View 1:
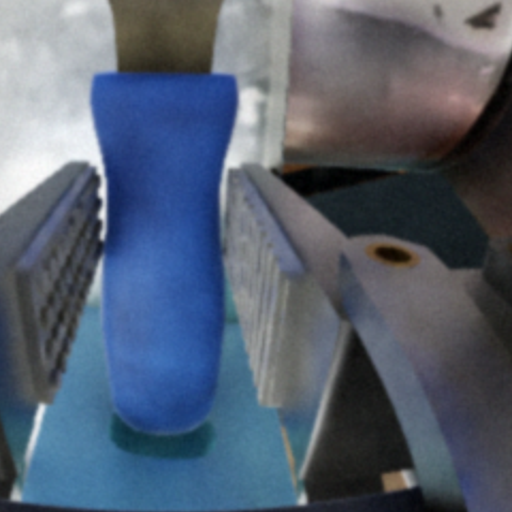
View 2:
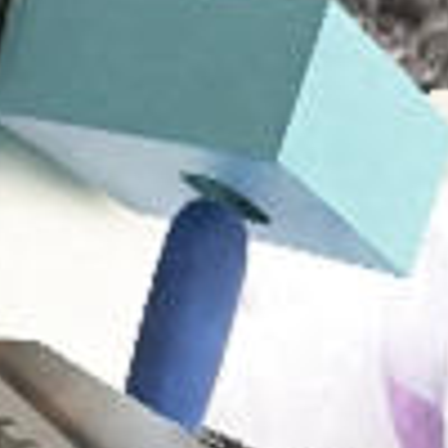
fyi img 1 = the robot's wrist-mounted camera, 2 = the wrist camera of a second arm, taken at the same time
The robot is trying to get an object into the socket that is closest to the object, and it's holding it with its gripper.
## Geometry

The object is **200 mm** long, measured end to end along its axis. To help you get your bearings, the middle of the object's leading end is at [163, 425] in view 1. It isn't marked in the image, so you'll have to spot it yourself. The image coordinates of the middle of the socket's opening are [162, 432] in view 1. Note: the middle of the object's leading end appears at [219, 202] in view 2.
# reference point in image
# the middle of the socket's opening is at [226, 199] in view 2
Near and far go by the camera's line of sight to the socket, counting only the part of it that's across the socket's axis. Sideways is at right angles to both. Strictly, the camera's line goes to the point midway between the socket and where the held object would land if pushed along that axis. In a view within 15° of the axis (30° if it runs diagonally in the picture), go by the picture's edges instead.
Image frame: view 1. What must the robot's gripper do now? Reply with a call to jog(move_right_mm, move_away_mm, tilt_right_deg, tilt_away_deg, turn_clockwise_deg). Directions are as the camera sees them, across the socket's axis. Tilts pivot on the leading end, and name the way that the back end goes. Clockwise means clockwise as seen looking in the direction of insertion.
jog(0.2, -1.9, 8, 2, 0)
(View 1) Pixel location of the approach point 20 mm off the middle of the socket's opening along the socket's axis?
[171, 390]
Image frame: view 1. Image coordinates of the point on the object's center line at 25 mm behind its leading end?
[163, 370]
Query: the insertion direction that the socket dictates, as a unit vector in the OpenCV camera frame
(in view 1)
[-0.16, 0.89, 0.42]
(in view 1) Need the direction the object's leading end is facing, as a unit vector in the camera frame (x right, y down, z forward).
[-0.02, 0.90, 0.44]
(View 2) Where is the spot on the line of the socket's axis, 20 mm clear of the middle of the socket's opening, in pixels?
[203, 263]
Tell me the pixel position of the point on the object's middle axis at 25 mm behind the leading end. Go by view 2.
[197, 287]
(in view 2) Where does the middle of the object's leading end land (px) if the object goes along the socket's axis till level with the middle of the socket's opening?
[221, 197]
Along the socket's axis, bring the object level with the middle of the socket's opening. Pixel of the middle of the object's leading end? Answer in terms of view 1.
[163, 428]
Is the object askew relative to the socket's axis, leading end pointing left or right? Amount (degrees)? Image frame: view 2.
5.2° left
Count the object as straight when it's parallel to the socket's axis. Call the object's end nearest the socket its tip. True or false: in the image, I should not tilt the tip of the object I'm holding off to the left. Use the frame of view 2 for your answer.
True
